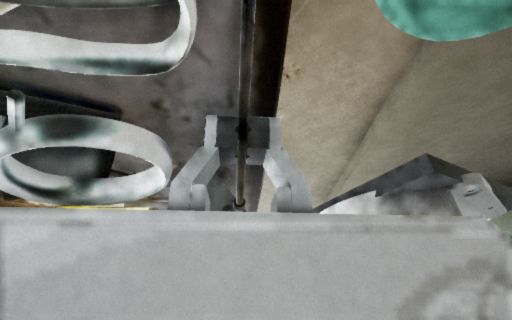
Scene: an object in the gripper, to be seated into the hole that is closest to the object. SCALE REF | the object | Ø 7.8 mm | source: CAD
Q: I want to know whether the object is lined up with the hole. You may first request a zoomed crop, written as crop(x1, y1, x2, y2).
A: crop(200, 160, 300, 260)
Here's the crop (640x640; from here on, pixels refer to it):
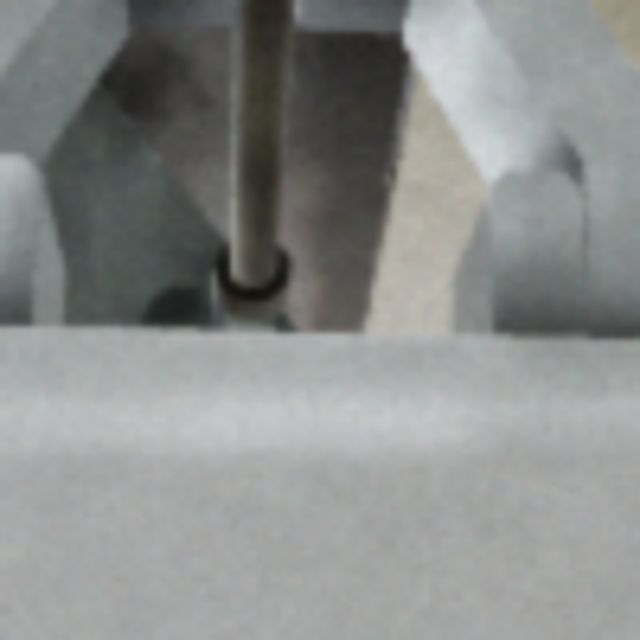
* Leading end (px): (252, 288)
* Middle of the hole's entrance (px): (183, 325)
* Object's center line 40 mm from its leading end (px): (262, 55)
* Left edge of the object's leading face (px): (213, 288)
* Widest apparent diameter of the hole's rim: 86 px
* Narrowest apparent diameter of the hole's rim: 80 px
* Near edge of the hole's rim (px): (182, 366)
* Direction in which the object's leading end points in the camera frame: [-0.07, 0.62, 0.78]
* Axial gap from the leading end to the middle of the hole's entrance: 2.1 mm
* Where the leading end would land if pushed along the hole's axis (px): (251, 295)

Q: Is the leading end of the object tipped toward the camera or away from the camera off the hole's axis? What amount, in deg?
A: Toward, 9°

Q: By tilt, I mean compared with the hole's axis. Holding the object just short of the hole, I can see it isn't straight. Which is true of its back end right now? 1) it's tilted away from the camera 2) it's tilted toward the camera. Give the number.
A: 1

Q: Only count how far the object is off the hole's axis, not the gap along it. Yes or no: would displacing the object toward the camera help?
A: Yes

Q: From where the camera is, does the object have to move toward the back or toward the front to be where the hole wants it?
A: front
